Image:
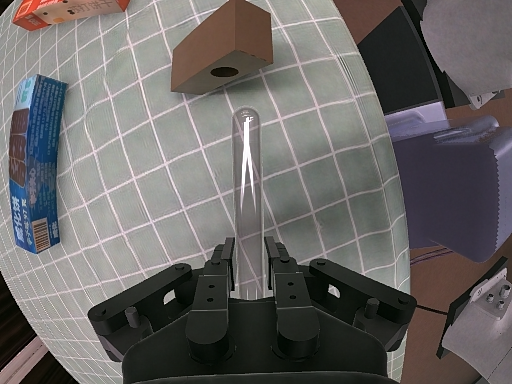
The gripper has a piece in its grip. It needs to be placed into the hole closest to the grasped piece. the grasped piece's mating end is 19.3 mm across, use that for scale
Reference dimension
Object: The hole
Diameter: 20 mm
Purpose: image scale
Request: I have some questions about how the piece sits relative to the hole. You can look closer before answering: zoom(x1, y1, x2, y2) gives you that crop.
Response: zoom(100, 0, 330, 230)
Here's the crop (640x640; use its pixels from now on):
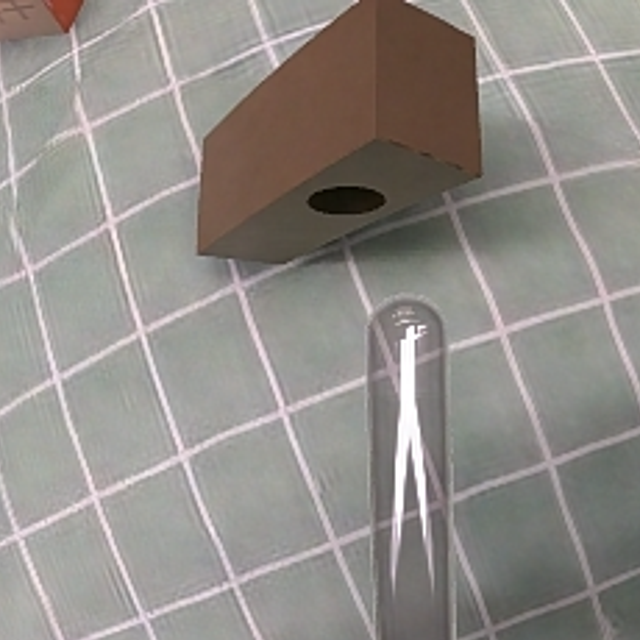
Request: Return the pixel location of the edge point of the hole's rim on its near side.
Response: (344,186)
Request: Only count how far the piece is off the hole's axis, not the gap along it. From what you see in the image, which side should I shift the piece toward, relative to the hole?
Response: The left
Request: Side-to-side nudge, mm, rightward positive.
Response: -14.1 mm
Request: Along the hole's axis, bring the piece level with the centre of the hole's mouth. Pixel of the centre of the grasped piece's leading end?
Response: (403,185)
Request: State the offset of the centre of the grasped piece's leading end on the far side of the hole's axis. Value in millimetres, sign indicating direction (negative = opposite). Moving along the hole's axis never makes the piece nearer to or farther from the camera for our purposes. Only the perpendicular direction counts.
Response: -9.9
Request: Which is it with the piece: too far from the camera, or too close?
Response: Too close to the camera, 9.9 mm.
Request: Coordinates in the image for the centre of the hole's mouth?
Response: (346,201)
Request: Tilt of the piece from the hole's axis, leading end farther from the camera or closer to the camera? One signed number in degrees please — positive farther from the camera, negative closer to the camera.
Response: 0
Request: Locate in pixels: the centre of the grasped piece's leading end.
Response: (406,294)
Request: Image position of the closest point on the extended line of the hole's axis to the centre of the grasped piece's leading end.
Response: (346,305)
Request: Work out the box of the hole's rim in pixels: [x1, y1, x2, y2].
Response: [307, 186, 386, 215]
